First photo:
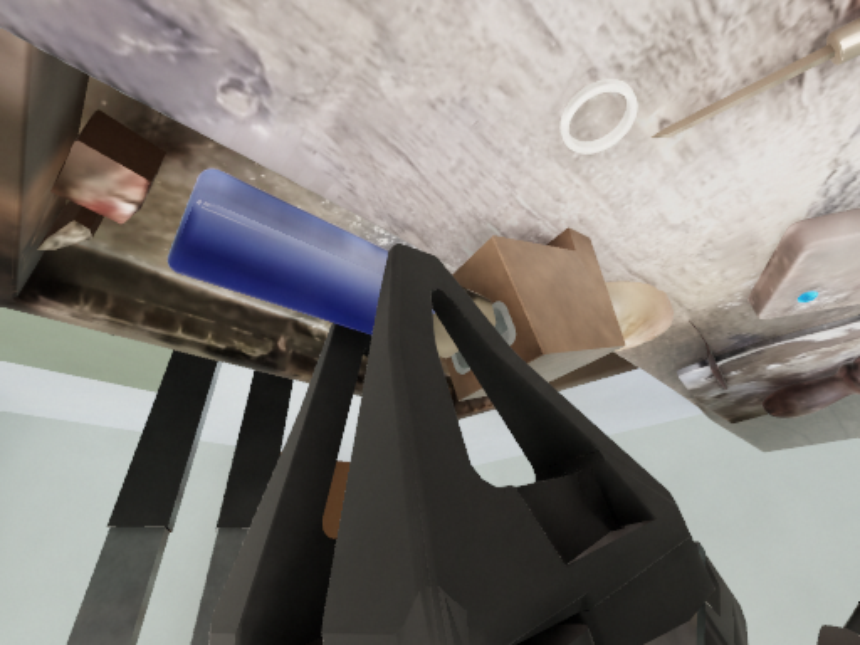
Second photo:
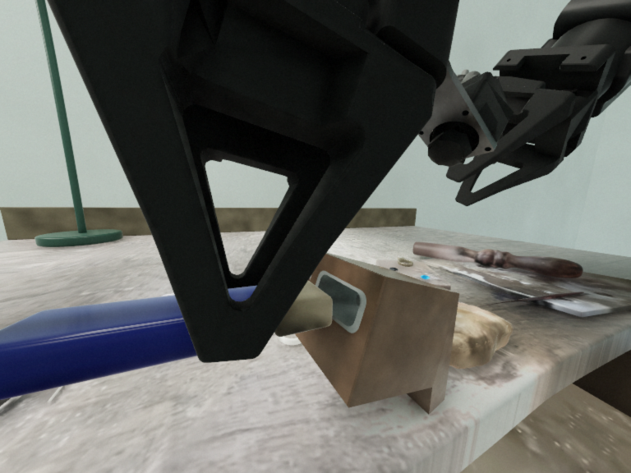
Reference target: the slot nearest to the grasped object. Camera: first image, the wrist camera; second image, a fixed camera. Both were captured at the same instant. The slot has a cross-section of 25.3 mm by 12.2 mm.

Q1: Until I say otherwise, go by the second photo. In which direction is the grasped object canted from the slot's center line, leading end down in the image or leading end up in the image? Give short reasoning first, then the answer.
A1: Leading end at (320, 300)
50 mm back along its center line: (157, 326)
If it were straight, that would be at (157, 283)
The difference has a component of 48.0 px down in the image
At about 4.13 px/mm, that's 48.0 / 4.13 = 11.6 mm
Its rear end leans asin(11.6 / 50) = 13° that way, so its leading end points up in the image
So: Up
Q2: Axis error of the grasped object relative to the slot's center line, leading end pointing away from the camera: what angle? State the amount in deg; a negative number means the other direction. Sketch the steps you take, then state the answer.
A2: If it were straight, the grasped object would be seen about 55° from end-on
It's seen about 68° from end-on
Its rear end leans 68 - 55 = 13° farther from the camera, so its leading end points closer to the camera
So: -13
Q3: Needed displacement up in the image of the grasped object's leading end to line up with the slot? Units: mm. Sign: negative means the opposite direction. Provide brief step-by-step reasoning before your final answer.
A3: Leading end at (320, 300), slot at (335, 297)
Gap along the axis ≈ 4.8 mm
Pushed straight in, it lands at (330, 301)
Its miss has a component of 4.5 px down in the image
Scale that way ≈ 2.72 px/mm
Offset = 4.5 / 2.72 = 1.7 mm
So: 1.7
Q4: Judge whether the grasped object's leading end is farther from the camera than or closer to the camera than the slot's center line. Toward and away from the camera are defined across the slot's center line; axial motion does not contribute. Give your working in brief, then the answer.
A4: The second photo: leading end at (320, 300), slot at (335, 297)
The first photo: leading end at (469, 330), slot at (478, 339)
Let g be the gap along the axis, d the offset away from the second photo's camera, and s the offset downward in the second photo
s ≈ 1.7 mm
In the second photo it looks 5.4 mm out along the axis: 0.77 g + 0.63 d - 0.01 s = 5.4
In the first photo it looks 2.7 mm out along the axis: 0.7 g - 0.52 d + 0.48 s = 2.7
Solving: g = 4.8 mm, d = 2.8 mm
So: Farther
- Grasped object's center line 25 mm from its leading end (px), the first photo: (405, 304)
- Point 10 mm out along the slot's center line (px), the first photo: (455, 340)
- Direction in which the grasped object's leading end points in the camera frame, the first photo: [0.77, 0.30, 0.57]
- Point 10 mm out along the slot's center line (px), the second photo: (313, 295)
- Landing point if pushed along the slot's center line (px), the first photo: (480, 329)
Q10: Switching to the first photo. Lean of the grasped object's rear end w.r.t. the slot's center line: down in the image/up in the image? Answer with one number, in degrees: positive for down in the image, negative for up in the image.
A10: -18
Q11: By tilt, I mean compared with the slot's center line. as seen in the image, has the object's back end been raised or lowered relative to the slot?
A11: it's been raised.
